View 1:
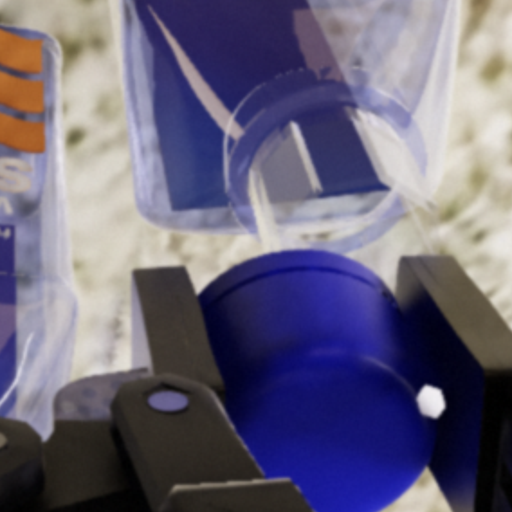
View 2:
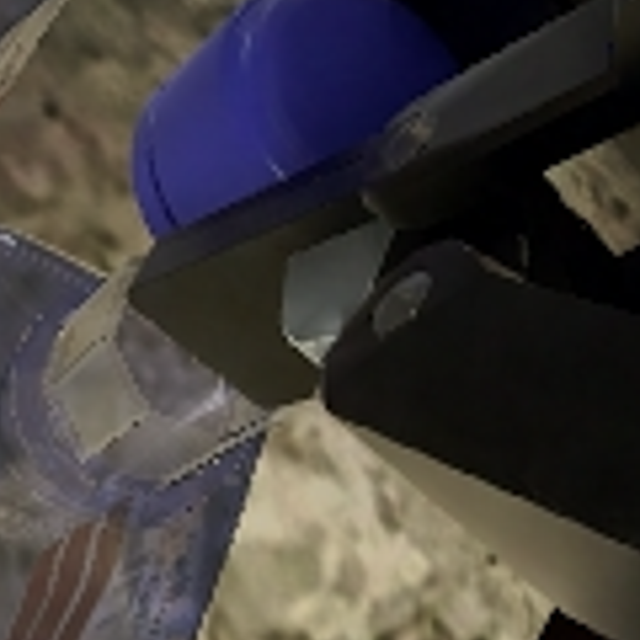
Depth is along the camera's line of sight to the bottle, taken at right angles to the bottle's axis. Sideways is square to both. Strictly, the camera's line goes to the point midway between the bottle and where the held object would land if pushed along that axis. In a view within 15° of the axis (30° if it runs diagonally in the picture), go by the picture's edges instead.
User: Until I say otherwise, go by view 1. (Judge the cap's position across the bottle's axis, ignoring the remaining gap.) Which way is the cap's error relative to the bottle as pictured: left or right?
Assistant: Left

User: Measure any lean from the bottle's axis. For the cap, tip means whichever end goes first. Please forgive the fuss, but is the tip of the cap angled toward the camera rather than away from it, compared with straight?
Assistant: No

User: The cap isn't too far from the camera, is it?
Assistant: Yes, it is.

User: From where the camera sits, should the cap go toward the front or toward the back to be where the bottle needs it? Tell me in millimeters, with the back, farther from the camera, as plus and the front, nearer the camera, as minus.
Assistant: -1.2 mm
